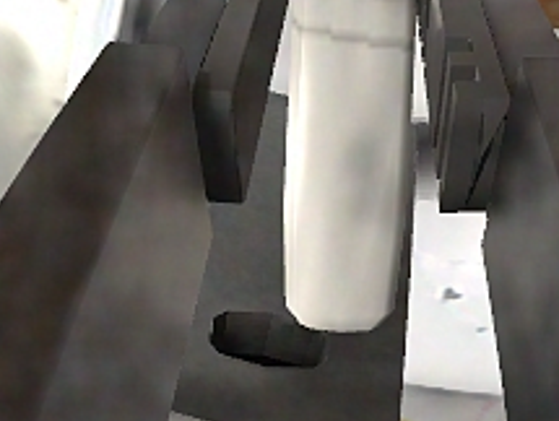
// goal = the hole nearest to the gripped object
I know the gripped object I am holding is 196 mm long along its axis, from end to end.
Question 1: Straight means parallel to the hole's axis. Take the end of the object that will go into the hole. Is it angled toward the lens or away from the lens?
Toward the lens
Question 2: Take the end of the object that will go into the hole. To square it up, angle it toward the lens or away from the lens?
Away from the lens
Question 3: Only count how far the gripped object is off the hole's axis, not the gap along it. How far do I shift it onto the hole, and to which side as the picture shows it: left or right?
11.5 mm to the left
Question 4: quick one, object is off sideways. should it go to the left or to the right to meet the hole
to the left
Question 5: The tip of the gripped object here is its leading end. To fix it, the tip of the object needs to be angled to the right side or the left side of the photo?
It needs to be angled to the left side.
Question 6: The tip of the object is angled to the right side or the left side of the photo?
It is angled to the right side.
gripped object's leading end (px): (338, 325)
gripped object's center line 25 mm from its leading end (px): (345, 215)
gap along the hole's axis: 8.6 mm
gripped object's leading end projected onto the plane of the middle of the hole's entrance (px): (329, 347)
